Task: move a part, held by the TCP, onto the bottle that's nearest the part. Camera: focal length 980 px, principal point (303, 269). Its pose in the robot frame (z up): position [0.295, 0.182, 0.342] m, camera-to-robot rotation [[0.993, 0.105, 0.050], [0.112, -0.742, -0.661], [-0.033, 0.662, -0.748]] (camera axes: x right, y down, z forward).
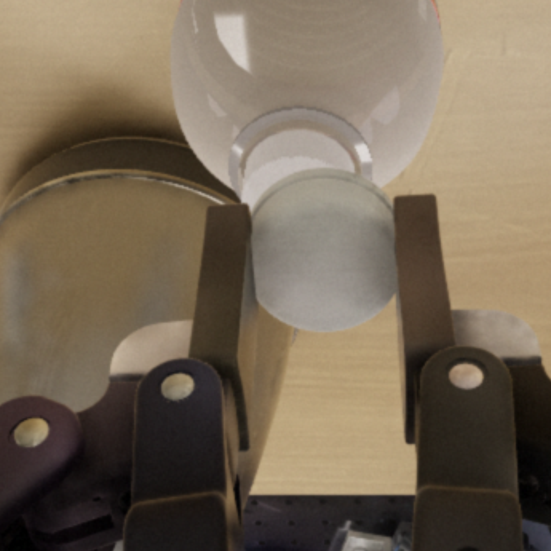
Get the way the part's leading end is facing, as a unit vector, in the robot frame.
[0.01, -0.16, -0.99]
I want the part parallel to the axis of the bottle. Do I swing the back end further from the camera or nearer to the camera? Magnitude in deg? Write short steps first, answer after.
If it were straight, the part would be seen about 40° from end-on
It's seen about 30° from end-on
Its back end leans 40 - 30 = 10° nearer to the camera, so its leading end points further from the camera
=> 10° further
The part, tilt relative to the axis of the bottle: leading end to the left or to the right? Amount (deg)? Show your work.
Leading end at (324, 237)
10 mm back along its center line: (323, 266)
If it were straight, that would be at (323, 274)
The difference has a component of 0.4 px to the right
At about 5.8 px/mm, that's 0.4 / 5.8 = 0.1 mm
Its back end leans asin(0.1 / 10) = 1° that way, so its leading end points to the left
=> 1° left
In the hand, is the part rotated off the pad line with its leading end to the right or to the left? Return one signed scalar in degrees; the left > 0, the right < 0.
0
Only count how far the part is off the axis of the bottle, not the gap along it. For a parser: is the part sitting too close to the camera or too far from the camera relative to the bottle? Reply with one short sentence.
It is too close to the camera.
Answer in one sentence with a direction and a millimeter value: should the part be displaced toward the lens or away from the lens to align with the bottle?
It should be displaced 3.3 mm away from the lens.
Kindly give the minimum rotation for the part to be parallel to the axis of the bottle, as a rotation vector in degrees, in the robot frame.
[9, 0, 0]
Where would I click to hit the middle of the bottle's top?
(298, 203)
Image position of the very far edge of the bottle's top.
(296, 248)
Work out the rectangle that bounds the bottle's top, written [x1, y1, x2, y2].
[241, 156, 355, 247]
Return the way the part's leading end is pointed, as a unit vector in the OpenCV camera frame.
[0.02, -0.54, 0.84]
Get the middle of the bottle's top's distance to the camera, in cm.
19.0 cm
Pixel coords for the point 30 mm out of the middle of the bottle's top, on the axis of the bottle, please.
(291, 311)
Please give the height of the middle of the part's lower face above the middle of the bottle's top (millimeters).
13.7
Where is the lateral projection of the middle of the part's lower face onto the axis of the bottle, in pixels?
(295, 249)
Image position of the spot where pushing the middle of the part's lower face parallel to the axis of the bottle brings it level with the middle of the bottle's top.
(325, 191)
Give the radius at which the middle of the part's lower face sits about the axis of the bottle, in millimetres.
6.0
